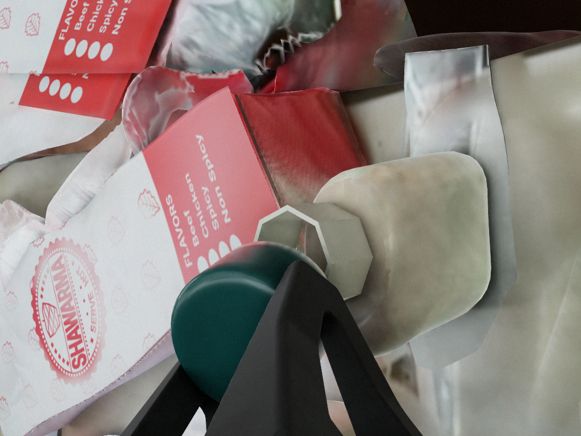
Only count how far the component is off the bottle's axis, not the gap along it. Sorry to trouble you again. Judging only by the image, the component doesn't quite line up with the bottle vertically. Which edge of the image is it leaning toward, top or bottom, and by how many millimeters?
Bottom, 11.4 mm
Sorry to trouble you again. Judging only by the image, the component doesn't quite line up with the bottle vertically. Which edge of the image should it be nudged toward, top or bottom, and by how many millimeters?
Top, 11.4 mm
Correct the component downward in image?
No
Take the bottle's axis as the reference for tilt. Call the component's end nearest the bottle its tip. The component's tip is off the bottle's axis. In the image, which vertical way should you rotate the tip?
Down
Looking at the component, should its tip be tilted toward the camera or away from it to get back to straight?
toward
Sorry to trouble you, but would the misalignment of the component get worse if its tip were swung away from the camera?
Yes
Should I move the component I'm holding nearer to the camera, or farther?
I should move it farther.
